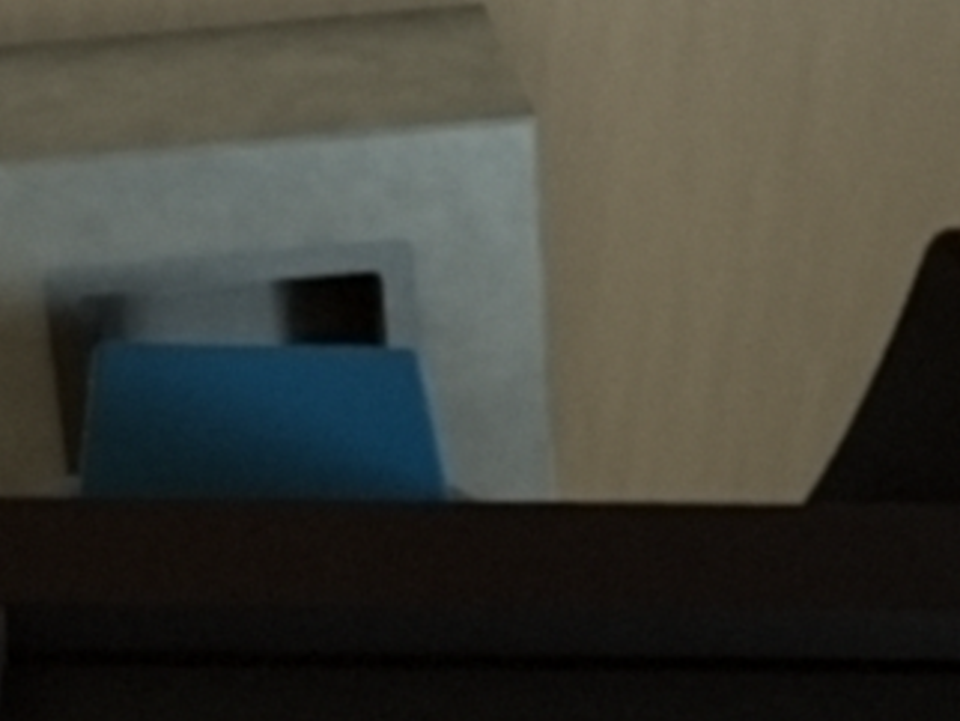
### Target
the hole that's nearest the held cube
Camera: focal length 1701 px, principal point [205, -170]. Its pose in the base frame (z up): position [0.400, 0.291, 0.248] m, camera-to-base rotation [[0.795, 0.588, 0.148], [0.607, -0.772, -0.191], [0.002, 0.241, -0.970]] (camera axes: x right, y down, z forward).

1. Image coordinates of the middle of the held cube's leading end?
[252, 480]
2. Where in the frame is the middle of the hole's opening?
[242, 417]
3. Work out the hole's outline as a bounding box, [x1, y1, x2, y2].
[76, 269, 402, 557]
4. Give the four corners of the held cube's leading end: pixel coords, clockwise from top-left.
[94, 337], [420, 343], [403, 616], [93, 611]
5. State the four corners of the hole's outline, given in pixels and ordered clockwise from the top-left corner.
[76, 295], [382, 269], [402, 533], [109, 557]
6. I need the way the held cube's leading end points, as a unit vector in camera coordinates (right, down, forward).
[0.00, -0.25, 0.97]
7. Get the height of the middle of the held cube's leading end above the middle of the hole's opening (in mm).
24.4 mm
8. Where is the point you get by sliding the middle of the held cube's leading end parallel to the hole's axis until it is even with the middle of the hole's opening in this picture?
[246, 341]
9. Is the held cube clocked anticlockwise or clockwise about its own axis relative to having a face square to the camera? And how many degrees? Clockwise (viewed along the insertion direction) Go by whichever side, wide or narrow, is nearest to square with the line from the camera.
clockwise, 4 deg
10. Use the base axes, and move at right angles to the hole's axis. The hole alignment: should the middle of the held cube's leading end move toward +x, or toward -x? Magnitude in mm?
+x, 5.3 mm
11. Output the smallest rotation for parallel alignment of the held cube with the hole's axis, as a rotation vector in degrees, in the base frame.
[-1, 0, 0]
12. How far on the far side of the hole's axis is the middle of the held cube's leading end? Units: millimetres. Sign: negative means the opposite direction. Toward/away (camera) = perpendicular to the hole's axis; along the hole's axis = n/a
-9.2
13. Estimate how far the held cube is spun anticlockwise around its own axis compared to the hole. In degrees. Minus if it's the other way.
-7
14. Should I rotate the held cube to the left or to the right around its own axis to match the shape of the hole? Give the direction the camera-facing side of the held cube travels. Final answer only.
left
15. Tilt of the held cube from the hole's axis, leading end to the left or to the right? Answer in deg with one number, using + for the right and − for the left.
0
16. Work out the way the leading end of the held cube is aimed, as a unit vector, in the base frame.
[-0.01, 0.01, -1.00]
